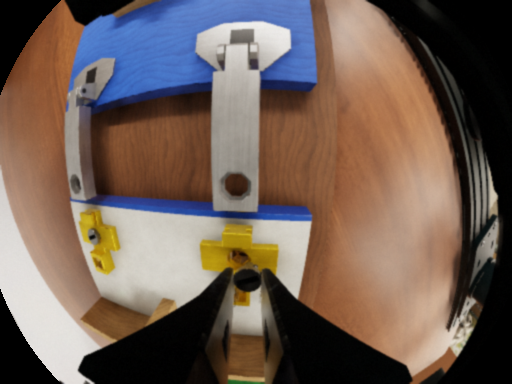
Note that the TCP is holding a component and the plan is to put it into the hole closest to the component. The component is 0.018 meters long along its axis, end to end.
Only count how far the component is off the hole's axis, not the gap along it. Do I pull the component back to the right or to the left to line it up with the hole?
left
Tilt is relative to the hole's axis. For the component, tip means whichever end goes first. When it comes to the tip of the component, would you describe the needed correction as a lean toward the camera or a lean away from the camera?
Toward
